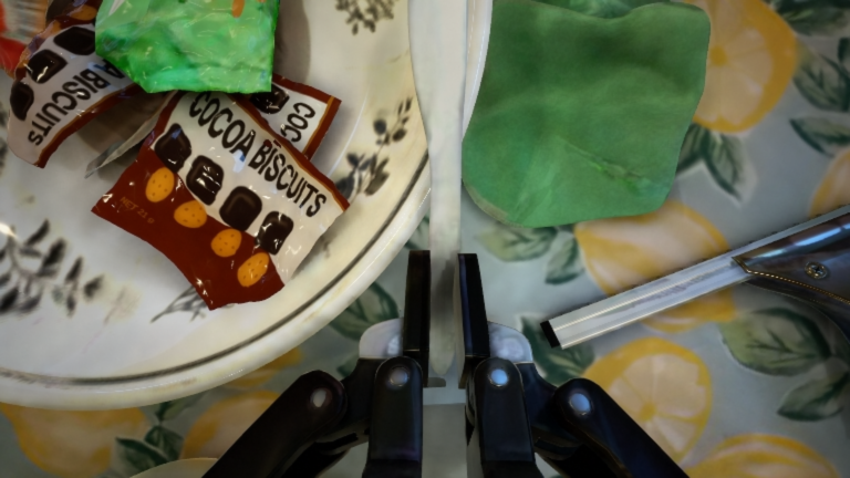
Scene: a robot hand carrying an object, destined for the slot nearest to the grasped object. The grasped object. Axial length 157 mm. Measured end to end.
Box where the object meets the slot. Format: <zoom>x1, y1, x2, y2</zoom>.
<zoom>380, 280, 530, 430</zoom>
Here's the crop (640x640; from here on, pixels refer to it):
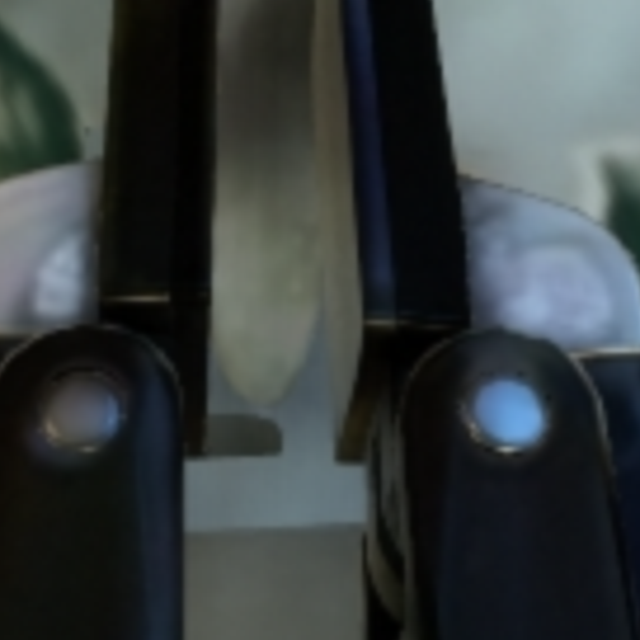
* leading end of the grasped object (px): [265, 404]
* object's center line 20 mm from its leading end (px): [265, 225]
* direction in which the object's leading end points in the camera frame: [0.02, 0.92, 0.38]
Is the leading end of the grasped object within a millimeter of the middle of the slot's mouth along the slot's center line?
yes
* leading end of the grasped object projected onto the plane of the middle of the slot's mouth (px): [265, 406]
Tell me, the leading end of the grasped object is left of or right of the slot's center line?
right
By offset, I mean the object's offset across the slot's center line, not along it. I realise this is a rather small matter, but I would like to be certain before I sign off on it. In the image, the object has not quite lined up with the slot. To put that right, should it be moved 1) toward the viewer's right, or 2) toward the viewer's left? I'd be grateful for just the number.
2
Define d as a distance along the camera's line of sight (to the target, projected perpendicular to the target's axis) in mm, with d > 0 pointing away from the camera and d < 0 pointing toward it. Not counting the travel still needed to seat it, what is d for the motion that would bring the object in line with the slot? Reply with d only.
-2.5
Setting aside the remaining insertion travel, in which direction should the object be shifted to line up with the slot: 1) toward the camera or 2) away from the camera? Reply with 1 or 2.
1
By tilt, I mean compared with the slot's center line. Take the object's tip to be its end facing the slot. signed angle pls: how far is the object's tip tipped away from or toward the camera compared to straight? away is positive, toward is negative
-9°
